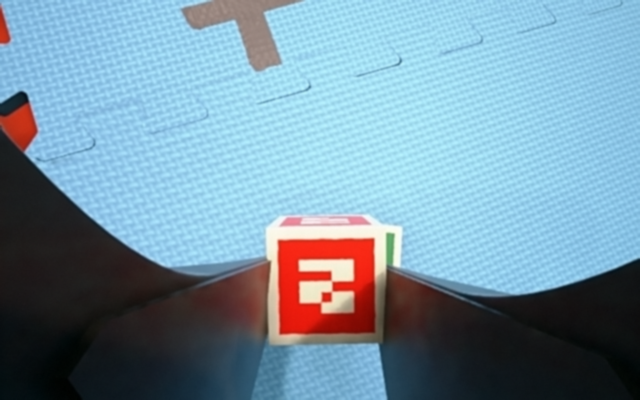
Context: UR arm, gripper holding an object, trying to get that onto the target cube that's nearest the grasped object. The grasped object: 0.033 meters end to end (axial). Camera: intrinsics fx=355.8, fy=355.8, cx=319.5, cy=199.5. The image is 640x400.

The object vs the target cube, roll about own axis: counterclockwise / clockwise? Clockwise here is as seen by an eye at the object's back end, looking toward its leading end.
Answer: counterclockwise
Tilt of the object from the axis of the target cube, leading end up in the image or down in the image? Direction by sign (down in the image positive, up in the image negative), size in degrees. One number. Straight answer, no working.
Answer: -13
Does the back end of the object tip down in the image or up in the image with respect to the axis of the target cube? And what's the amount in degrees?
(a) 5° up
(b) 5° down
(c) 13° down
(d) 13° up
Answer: c
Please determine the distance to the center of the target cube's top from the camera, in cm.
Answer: 15.6 cm
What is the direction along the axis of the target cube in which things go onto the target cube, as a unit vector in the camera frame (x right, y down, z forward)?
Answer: [-0.16, 0.17, 0.97]
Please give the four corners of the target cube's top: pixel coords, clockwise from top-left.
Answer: (329, 217), (402, 226), (398, 303), (322, 296)
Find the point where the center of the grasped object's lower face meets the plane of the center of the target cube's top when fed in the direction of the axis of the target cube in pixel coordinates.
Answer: (316, 260)
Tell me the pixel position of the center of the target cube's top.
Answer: (363, 260)
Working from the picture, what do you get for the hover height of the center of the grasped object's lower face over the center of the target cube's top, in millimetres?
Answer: 20 mm
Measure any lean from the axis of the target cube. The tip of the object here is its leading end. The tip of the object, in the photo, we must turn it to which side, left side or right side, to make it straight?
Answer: left
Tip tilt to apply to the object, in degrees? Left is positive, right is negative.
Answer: +9°
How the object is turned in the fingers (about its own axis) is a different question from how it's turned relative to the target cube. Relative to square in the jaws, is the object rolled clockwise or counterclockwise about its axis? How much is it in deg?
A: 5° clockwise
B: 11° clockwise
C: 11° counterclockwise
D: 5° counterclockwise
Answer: D
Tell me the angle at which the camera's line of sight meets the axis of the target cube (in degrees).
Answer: 16°
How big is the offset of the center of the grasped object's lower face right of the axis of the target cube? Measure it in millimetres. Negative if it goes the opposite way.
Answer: -20
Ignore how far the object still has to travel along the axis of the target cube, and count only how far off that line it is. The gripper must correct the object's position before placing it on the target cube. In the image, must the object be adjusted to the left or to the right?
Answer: To the right
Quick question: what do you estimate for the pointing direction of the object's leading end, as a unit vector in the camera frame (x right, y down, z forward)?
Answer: [0.00, -0.06, 1.00]
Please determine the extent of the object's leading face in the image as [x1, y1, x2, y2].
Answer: [279, 214, 369, 304]
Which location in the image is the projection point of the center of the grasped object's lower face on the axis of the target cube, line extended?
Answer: (378, 259)
